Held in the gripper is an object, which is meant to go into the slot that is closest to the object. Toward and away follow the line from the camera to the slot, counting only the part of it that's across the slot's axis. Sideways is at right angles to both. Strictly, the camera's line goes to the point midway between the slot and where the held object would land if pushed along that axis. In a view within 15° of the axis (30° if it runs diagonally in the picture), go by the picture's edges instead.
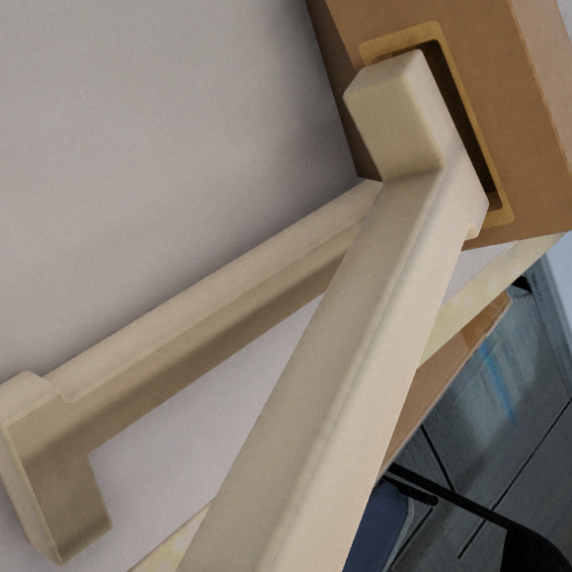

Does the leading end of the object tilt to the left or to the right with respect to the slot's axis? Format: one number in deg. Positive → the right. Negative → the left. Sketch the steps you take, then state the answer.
Leading end at [427, 137]
50 mm back along its center line: [369, 250]
If it were straight, that would be at [344, 242]
The difference has a component of 24.7 px to the right
At about 5.1 px/mm, that's 24.7 / 5.1 = 4.8 mm
Its rear end leans asin(4.8 / 50) = 6° that way, so its leading end points to the left
=> -6
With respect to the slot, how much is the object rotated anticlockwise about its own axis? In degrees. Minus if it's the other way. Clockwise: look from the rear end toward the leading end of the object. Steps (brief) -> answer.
Across its leading end, its midline runs from [390, 56] to [461, 211]
Matched to the slot, that would run from [391, 56] to [460, 212]
So it's rolled about 1° anticlockwise
=> 1
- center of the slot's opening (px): [437, 134]
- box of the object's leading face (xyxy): [359, 45, 491, 219]
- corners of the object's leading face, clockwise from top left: [359, 67], [421, 45], [491, 203], [432, 219]
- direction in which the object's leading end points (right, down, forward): [0.25, -0.53, 0.81]
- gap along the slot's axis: 3.1 mm
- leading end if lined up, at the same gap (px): [433, 140]
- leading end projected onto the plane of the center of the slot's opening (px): [431, 131]
